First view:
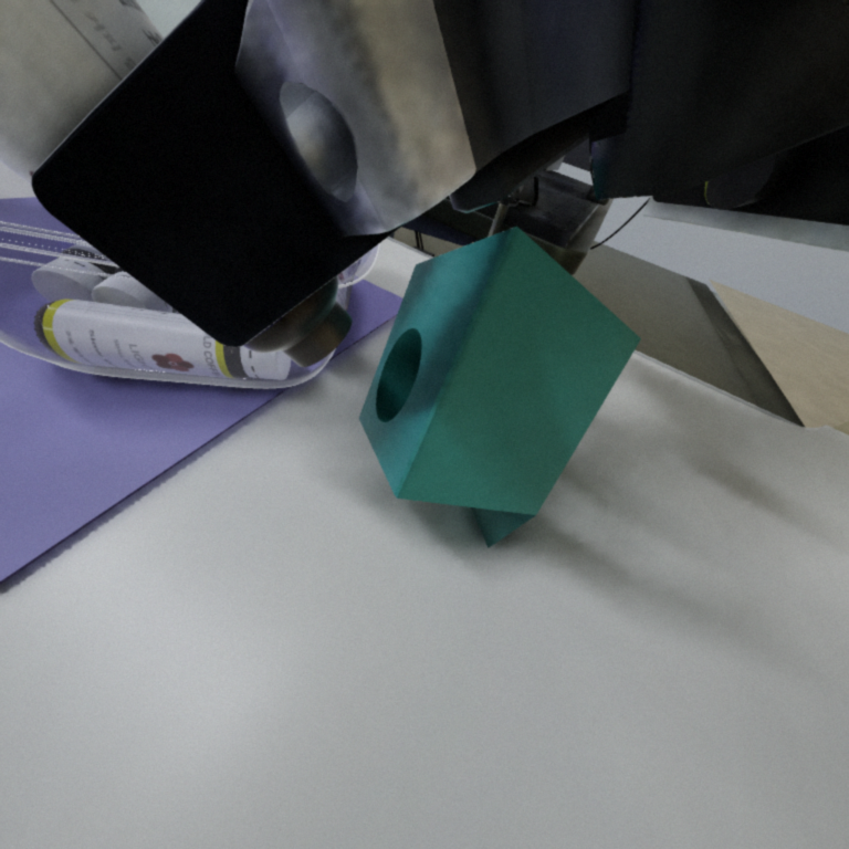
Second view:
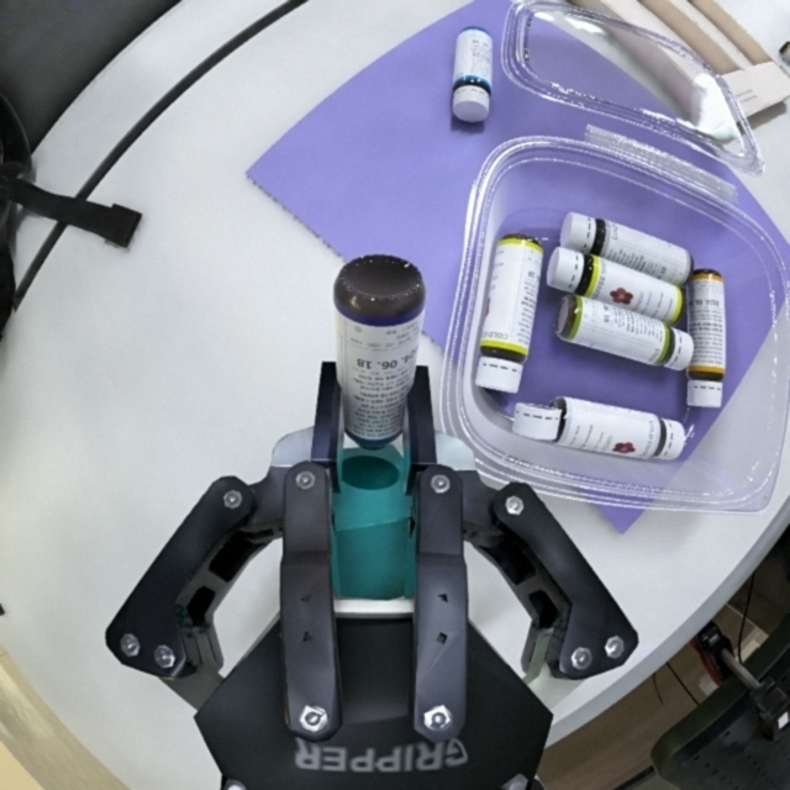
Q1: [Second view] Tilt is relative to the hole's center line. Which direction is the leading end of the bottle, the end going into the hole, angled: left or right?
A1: right
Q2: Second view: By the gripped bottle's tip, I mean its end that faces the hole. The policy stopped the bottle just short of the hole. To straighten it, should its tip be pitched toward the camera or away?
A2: Its tip should be pitched toward the camera.
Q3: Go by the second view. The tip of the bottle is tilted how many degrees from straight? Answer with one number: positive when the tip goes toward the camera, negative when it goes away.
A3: -29°
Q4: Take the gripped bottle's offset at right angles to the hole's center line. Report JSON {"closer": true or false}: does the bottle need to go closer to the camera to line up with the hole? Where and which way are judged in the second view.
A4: {"closer": false}
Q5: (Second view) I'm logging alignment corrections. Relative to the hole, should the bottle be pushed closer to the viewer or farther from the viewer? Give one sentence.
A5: It should be pushed farther from the viewer.
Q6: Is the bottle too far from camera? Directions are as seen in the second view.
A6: No
